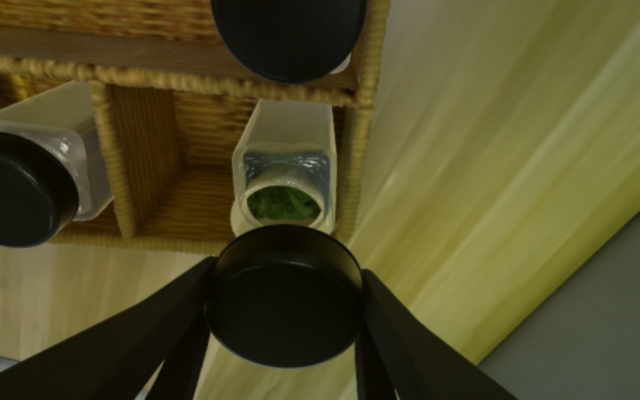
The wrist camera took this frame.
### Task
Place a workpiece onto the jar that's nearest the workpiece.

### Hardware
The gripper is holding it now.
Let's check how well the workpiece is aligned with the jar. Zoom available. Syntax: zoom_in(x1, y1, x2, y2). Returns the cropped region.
zoom_in(140, 100, 420, 380)
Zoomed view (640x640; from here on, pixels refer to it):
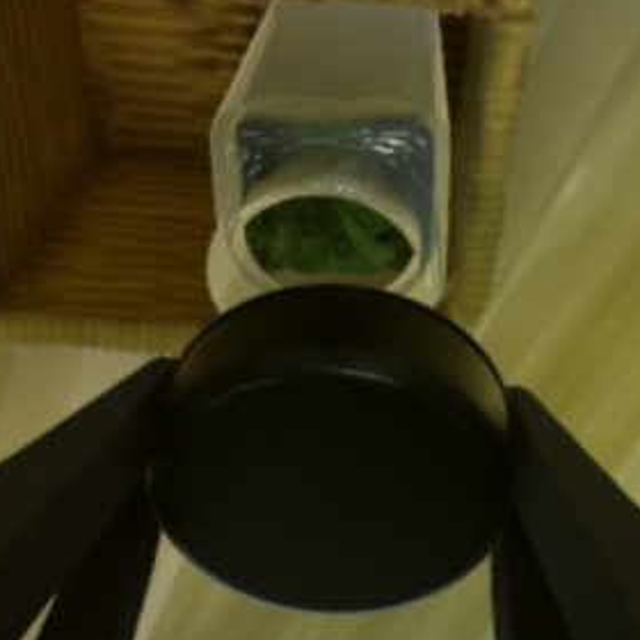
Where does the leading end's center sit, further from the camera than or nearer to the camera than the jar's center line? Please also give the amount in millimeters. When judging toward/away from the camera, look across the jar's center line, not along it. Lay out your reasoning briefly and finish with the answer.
Leading end at (339, 422), jar at (322, 284)
Gap along the axis ≈ 32.5 mm
Pushed straight on, it lands at (355, 279)
Its miss has a component of 9.0 px nearer to the camera
Scale that way ≈ 5.12 px/mm
Offset = 9.0 / 5.12 = 1.8 mm
=> nearer, 1.8 mm
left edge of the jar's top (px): (204, 268)
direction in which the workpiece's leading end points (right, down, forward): [0.01, -0.51, 0.86]
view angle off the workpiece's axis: 44 degrees
